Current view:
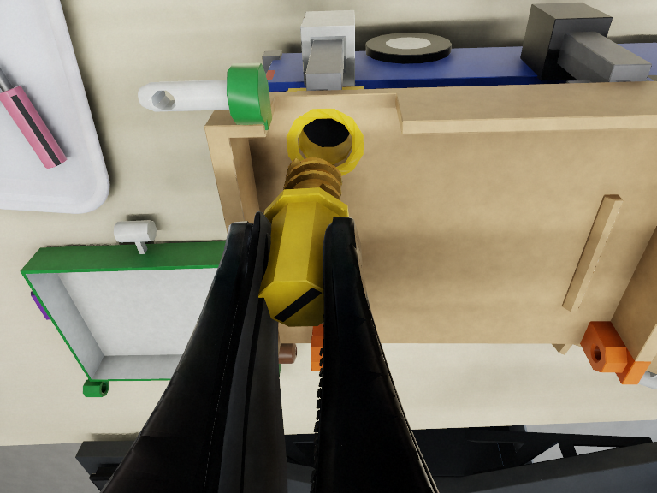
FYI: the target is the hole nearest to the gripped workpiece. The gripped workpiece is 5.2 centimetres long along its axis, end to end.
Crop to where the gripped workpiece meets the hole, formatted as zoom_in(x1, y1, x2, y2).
zoom_in(130, 40, 470, 380)
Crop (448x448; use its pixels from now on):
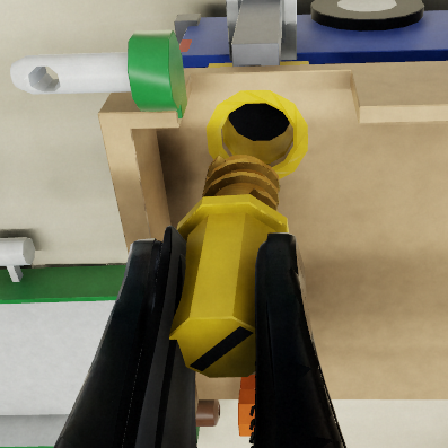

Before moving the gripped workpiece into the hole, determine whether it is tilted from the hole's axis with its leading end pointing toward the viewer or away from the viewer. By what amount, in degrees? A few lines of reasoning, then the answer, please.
If it were straight, the gripped workpiece would be seen about 29° from end-on
It's seen about 38° from end-on
Its rear end leans 38 - 29 = 9° away from the viewer, so its leading end points toward the viewer
Answer: 9° toward

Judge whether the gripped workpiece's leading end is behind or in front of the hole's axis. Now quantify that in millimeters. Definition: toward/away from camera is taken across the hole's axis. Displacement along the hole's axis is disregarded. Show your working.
Leading end at (243, 177), hole at (257, 139)
Gap along the axis ≈ 17.8 mm
Pushed straight in, it lands at (247, 145)
Its miss has a component of 6.9 px away from the viewer
Scale that way ≈ 3.42 px/mm
Offset = 6.9 / 3.42 = 2.0 mm
Answer: 2.0 mm behind

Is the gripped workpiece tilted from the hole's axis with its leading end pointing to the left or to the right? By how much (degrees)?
1° right

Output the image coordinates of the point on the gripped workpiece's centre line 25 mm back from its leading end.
(234, 248)

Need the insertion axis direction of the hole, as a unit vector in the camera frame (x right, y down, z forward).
[0.04, -0.61, 0.79]

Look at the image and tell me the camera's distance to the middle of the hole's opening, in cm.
16.6 cm

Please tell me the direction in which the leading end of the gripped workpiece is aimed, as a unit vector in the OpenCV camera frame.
[0.06, -0.73, 0.68]

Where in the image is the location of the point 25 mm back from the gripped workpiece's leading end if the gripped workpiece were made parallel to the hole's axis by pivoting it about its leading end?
(236, 234)

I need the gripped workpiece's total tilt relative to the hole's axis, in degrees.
9
